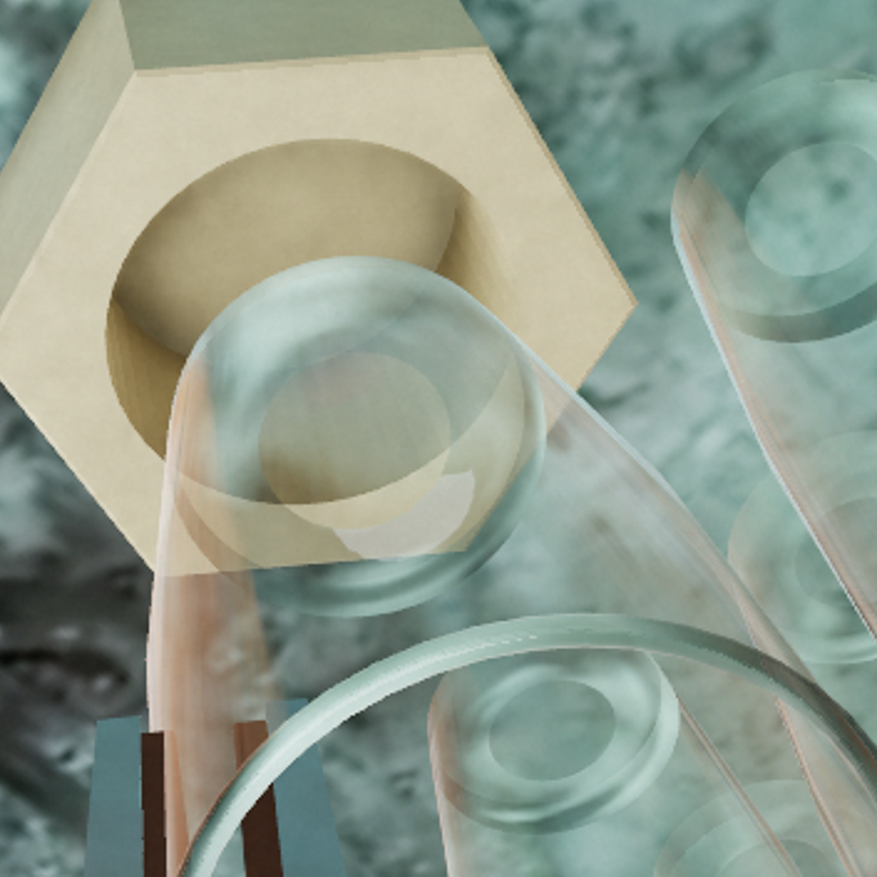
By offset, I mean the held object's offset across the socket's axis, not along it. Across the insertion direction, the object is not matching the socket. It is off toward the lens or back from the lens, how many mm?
Toward the lens, 4.8 mm.
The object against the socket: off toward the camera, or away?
toward the camera
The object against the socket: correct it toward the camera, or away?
away
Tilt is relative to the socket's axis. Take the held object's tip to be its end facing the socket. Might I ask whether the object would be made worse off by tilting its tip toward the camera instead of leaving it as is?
No
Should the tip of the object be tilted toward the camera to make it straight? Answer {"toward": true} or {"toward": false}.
{"toward": true}
